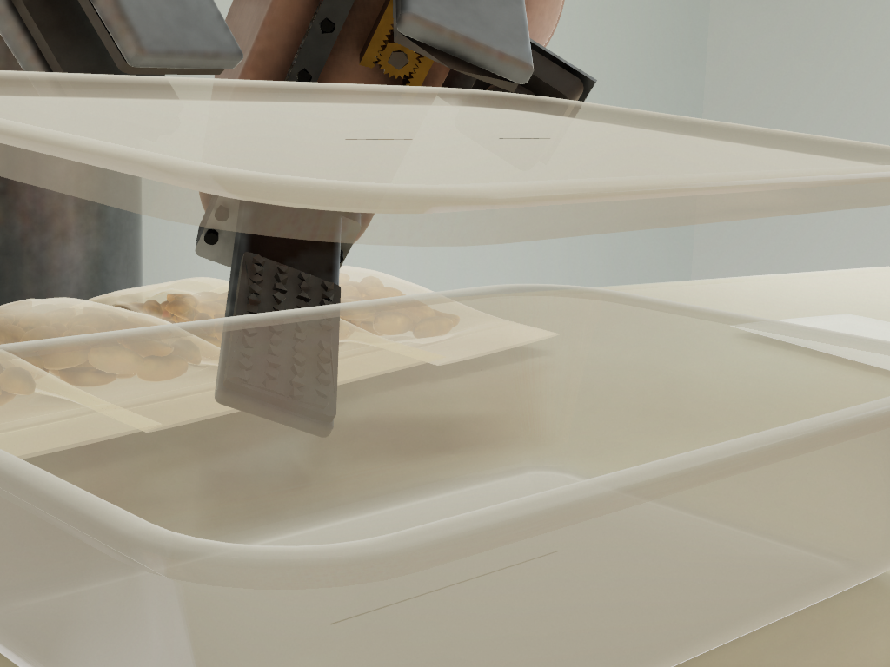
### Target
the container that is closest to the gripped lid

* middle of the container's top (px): (461, 367)
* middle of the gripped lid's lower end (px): (447, 149)
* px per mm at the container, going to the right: 6.1
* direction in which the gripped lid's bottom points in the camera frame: [-0.10, 0.97, 0.23]
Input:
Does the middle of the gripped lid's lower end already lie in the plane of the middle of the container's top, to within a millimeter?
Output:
no
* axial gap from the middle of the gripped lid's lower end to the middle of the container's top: 36.0 mm
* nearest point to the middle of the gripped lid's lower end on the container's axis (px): (469, 146)
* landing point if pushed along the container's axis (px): (439, 377)
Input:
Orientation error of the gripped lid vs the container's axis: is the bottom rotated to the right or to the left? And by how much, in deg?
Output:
4° left
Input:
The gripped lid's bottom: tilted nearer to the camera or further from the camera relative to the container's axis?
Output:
further
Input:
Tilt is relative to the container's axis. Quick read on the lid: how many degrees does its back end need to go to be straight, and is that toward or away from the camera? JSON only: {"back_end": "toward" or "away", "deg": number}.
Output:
{"back_end": "away", "deg": 2}
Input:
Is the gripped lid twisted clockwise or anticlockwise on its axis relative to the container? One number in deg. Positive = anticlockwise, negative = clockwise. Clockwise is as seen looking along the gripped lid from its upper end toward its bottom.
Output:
6
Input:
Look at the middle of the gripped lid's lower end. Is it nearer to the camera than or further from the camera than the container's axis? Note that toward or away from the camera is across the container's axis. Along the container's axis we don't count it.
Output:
nearer
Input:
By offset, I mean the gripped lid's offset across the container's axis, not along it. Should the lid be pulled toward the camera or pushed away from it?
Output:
pushed
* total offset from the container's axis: 8.4 mm
